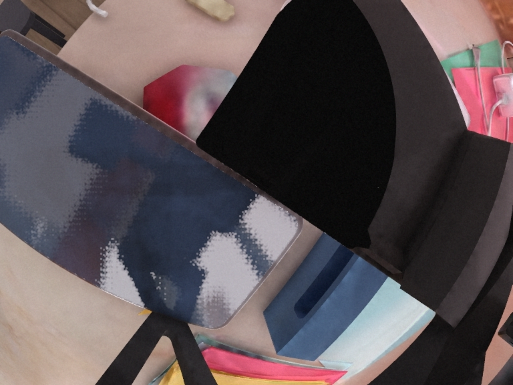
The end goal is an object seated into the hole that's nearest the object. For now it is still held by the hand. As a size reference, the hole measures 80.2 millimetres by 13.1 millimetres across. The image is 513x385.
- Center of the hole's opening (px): (341, 256)
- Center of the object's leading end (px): (259, 279)
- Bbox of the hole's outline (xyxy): [292, 189, 391, 321]
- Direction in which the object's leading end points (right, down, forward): [0.77, 0.49, 0.41]
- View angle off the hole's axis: 47.7 deg
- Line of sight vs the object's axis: 55.0 deg
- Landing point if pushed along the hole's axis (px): (303, 297)

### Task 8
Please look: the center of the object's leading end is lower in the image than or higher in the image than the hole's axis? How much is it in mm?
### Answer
Lower, 28.5 mm

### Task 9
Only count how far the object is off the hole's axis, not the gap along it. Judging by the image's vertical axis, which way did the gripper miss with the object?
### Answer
Down

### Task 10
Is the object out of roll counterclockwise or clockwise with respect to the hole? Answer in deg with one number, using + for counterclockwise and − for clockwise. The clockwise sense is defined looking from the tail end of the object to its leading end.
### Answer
-1.5

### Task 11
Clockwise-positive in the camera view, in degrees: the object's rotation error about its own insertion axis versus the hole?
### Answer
1.5°

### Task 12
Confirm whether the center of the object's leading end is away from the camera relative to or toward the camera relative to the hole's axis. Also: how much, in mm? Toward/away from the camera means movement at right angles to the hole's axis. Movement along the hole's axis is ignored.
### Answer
Away, 12.6 mm

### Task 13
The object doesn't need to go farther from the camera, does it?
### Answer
No, it doesn't.

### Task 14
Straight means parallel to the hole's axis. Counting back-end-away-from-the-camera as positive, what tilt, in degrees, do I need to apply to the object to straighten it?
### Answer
8.8 degrees

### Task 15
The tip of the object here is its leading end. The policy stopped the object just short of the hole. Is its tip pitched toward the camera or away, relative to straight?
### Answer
Its tip is pitched away from the camera.

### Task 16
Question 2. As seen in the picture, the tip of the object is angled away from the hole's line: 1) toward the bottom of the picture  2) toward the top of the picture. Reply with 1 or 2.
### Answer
2
